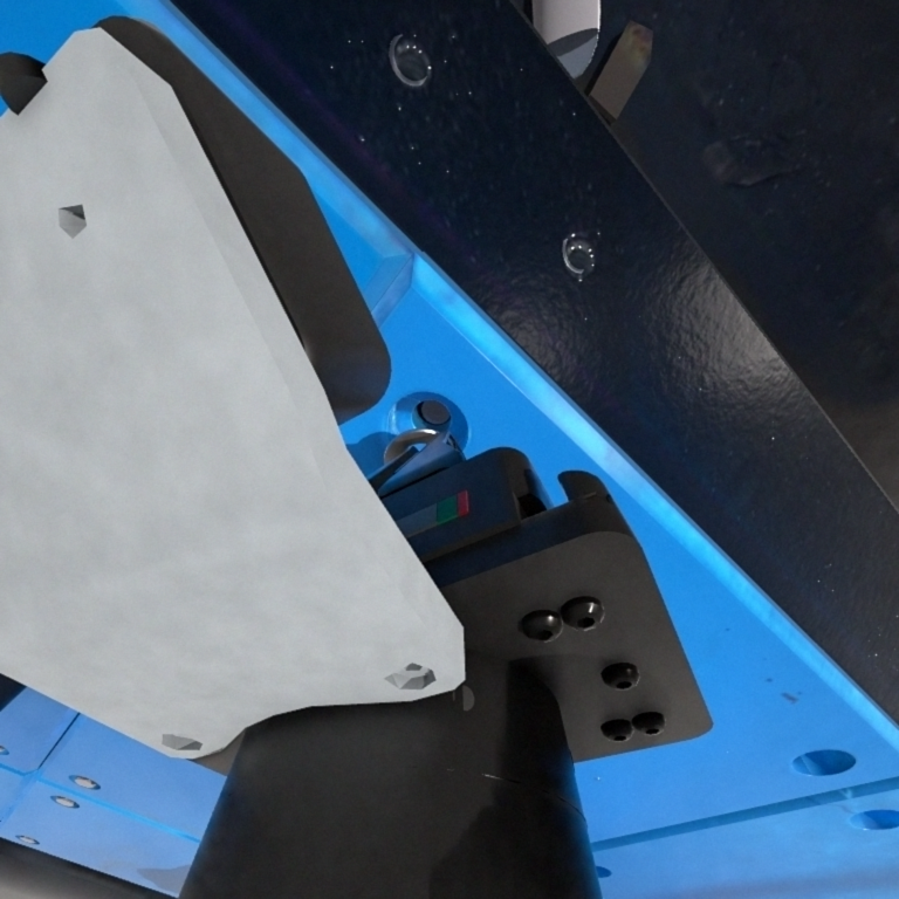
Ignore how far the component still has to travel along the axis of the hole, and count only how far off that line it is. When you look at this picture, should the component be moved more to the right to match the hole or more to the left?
left
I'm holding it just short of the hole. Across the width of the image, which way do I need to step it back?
To the left.
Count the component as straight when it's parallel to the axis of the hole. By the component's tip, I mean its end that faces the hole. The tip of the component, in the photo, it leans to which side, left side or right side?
left
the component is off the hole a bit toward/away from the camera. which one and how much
away, 2 mm
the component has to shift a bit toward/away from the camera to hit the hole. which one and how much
toward, 2 mm
